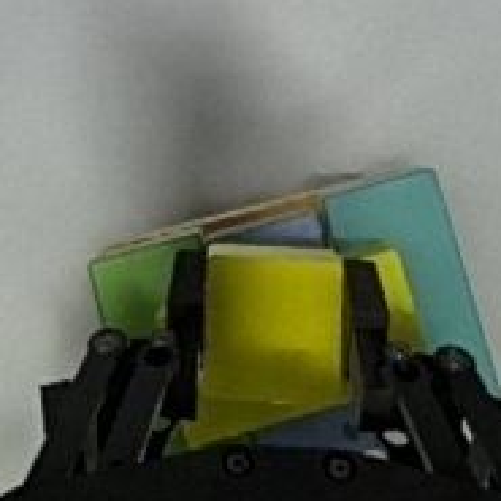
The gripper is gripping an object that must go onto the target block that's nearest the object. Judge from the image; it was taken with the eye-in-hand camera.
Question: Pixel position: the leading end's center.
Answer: [269, 312]
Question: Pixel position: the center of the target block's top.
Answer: [293, 347]
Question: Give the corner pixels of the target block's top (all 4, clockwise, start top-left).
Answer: [153, 317], [396, 247], [436, 377], [188, 449]
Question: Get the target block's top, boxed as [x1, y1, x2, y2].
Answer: [153, 247, 436, 449]
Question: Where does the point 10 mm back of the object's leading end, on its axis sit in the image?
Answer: [271, 324]
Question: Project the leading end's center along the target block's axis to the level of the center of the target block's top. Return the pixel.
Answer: [269, 310]
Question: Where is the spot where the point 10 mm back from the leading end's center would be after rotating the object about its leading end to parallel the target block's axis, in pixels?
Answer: [271, 322]
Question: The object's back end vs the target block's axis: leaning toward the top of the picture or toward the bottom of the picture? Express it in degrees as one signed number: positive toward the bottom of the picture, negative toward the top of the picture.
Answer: 2
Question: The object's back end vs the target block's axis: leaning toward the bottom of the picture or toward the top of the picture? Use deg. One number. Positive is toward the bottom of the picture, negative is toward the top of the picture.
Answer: 2
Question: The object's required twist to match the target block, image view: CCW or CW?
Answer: CCW
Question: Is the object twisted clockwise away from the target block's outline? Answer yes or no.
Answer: Yes
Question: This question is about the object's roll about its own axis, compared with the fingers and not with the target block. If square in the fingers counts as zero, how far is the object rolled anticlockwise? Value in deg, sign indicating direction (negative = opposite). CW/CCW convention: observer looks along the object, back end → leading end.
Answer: -1
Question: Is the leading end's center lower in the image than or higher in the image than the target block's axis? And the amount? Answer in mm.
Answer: 8.4 mm higher
